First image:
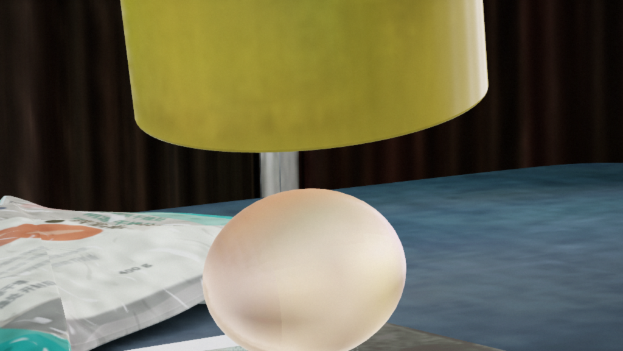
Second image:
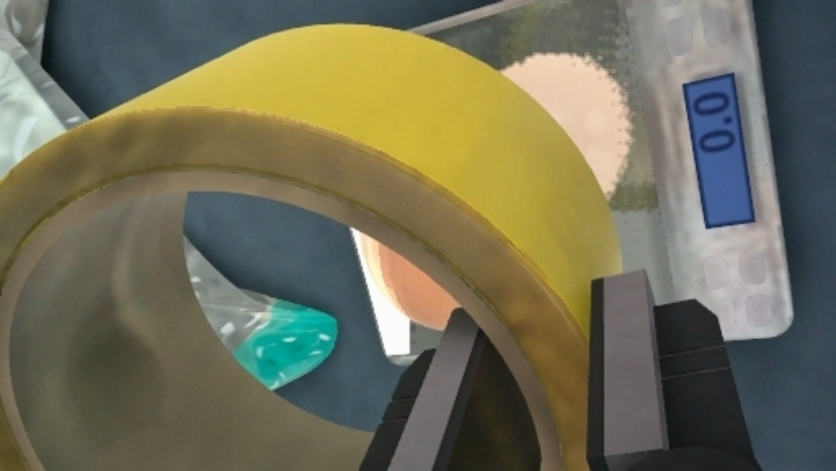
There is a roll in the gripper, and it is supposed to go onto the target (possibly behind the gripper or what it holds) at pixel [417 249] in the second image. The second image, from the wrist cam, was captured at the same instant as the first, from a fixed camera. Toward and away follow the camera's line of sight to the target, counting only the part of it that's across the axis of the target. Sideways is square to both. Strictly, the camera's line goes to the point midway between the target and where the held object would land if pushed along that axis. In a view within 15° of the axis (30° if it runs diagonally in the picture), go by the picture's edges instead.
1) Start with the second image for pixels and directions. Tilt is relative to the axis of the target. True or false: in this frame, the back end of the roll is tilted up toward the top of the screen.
False
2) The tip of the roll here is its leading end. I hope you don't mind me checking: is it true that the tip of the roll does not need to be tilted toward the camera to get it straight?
No
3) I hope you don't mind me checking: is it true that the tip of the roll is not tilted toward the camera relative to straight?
Yes
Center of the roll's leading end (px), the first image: (311, 99)
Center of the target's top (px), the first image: (305, 190)
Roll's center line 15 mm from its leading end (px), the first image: (306, 49)
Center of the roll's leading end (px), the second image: (365, 277)
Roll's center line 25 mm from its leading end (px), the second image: (323, 345)
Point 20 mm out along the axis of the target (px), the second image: (381, 279)
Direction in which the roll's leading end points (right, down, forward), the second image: [0.23, -0.43, 0.87]
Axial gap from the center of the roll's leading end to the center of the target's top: 26 mm
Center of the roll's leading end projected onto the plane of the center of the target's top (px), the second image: (415, 237)
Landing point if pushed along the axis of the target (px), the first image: (314, 189)
